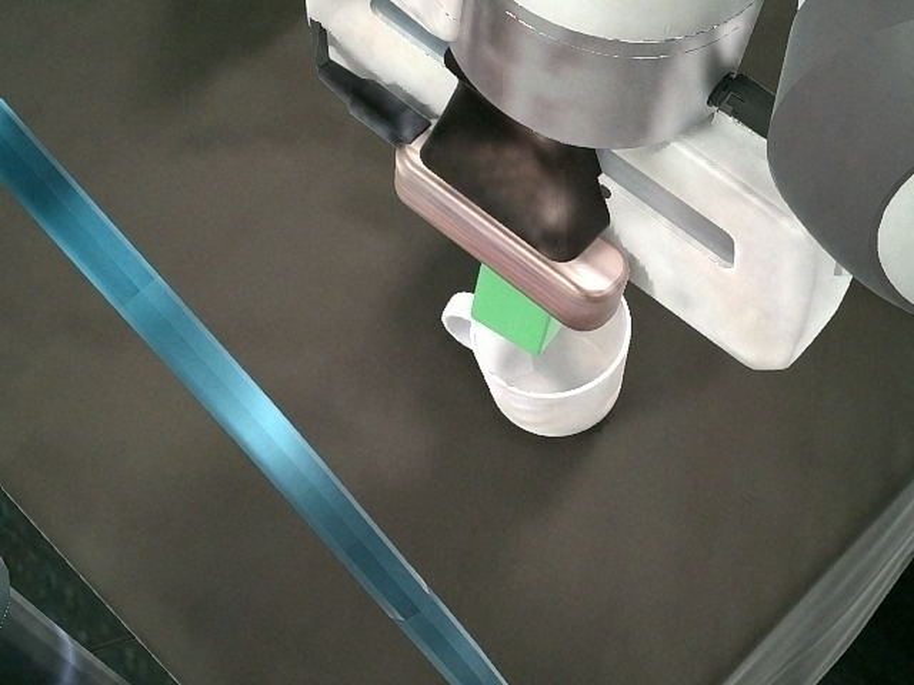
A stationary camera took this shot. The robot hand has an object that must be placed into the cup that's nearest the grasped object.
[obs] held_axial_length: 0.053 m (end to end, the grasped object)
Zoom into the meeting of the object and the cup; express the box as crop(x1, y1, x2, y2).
crop(370, 140, 740, 510)
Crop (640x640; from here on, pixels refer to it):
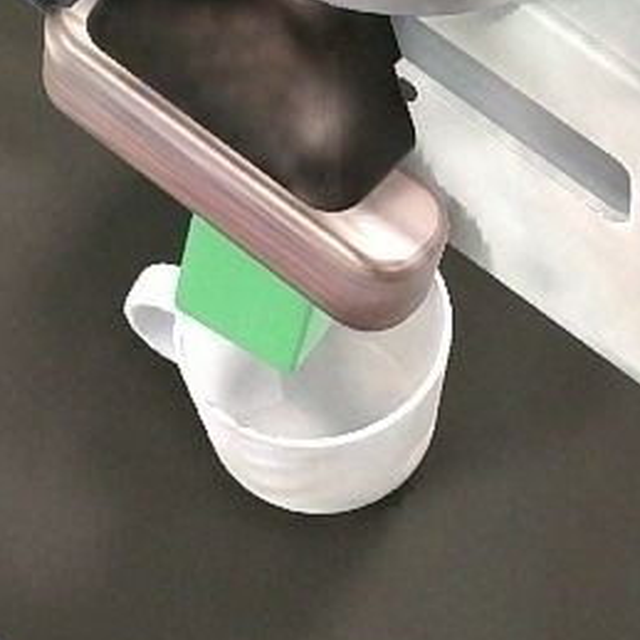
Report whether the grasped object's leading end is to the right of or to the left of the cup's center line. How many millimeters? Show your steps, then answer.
Leading end at [266, 297], cup at [311, 322]
Gap along the axis ≈ 13.6 mm
Pushed straight in, it lands at [270, 325]
Its miss has a component of 41.1 px left
Scale that way ≈ 4.4 px/mm
Offset = 41.1 / 4.4 = 9.3 mm
Answer: 9.3 mm left
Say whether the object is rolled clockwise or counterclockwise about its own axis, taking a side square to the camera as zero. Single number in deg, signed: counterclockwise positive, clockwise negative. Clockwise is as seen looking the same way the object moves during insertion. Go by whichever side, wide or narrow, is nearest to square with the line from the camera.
-19
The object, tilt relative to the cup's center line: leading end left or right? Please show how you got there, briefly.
Leading end at [266, 297]
10 mm back along its center line: [273, 271]
If it were straight, that would be at [262, 275]
The difference has a component of 11.0 px right
At about 4.55 px/mm, that's 11.0 / 4.55 = 2.4 mm
Its rear end leans asin(2.4 / 10) = 14° that way, so its leading end points left
Answer: left
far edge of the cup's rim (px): [296, 211]
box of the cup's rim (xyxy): [182, 211, 443, 440]
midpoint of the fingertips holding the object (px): [293, 196]
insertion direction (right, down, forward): [0.11, 0.46, 0.88]
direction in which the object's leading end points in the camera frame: [-0.12, 0.56, 0.82]
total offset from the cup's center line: 9.4 mm
